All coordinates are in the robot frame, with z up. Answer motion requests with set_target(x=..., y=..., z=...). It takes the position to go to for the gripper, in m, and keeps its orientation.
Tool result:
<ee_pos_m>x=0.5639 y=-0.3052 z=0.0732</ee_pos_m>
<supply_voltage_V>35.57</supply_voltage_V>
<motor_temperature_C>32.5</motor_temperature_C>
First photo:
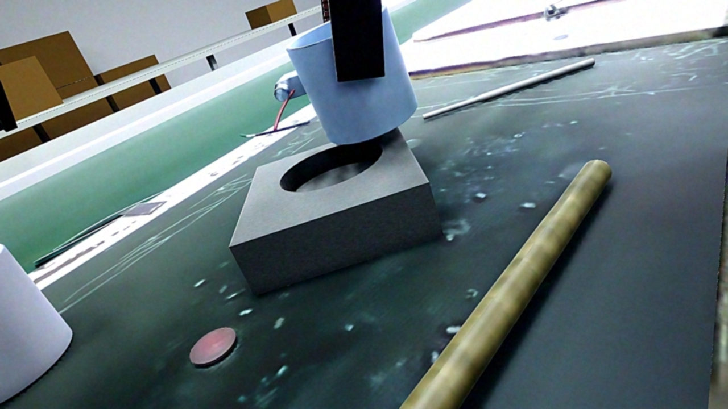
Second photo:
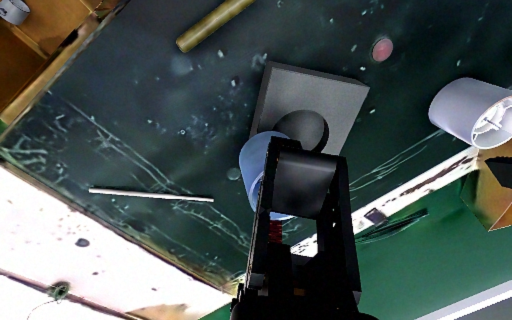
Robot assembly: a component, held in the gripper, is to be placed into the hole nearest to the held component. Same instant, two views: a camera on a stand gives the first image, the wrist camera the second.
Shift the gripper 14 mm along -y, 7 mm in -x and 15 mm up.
set_target(x=0.5569, y=-0.3192, z=0.0882)
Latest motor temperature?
32.5 C
